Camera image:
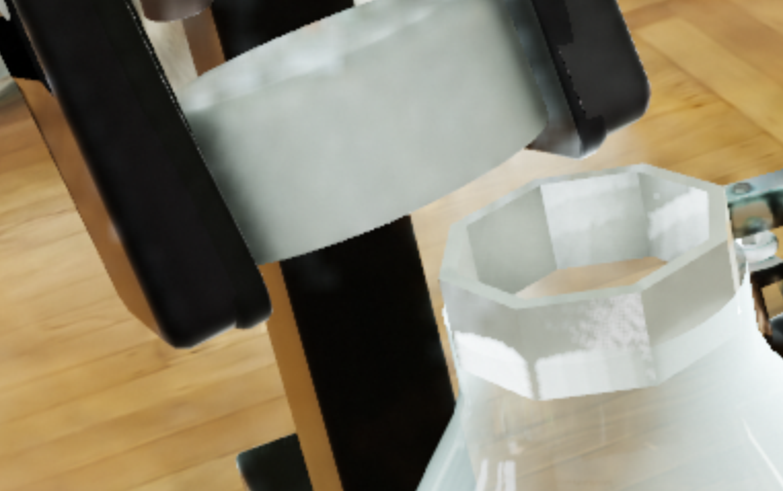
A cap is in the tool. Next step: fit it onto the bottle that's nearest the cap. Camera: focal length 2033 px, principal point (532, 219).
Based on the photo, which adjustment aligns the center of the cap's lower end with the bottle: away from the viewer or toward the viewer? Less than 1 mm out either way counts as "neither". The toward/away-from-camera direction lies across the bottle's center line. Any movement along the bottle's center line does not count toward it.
Away
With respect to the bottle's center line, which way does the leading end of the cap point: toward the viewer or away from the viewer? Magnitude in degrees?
11.6° toward
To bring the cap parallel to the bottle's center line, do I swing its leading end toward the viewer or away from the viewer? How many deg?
11.6° away
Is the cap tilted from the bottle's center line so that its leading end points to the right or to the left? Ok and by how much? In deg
9.3° right
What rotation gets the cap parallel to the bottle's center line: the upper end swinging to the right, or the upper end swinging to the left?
Right
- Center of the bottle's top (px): (583, 231)
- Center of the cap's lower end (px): (372, 186)
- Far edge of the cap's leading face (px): (378, 147)
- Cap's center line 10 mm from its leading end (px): (322, 67)
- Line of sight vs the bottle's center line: 64.0°
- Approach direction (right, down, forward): [0.19, 0.88, 0.43]
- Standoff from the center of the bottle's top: 8.8 mm
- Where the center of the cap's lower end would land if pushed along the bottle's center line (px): (397, 285)
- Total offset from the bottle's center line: 15.5 mm
